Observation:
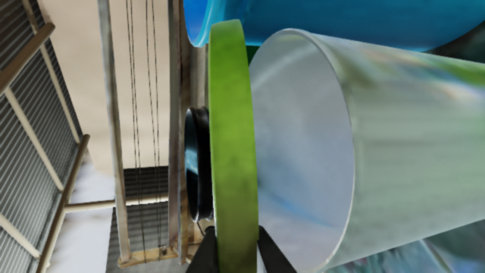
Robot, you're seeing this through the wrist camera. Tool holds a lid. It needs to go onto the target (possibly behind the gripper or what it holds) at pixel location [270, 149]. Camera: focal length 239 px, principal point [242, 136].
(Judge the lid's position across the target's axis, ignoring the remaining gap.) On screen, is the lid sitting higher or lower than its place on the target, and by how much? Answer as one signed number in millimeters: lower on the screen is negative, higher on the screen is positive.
-1.4 mm
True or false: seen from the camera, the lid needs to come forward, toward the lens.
False
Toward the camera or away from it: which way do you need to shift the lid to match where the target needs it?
Away
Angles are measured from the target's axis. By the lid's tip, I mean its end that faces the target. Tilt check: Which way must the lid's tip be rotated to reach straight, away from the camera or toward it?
The tip must be rotated 15.2° away from the camera.
